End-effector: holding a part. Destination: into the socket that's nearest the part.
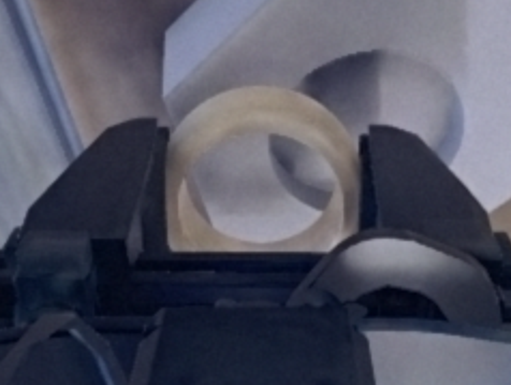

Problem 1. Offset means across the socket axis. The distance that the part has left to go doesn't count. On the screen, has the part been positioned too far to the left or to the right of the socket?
It has been positioned too far to the left.

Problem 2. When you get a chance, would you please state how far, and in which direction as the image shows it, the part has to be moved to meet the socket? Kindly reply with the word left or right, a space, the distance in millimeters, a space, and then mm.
right 24 mm

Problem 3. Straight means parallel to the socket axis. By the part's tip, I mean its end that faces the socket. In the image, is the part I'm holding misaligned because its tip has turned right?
Yes

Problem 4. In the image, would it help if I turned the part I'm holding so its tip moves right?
No

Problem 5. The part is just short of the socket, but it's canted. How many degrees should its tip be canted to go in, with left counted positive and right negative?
+2°

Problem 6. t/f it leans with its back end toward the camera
true
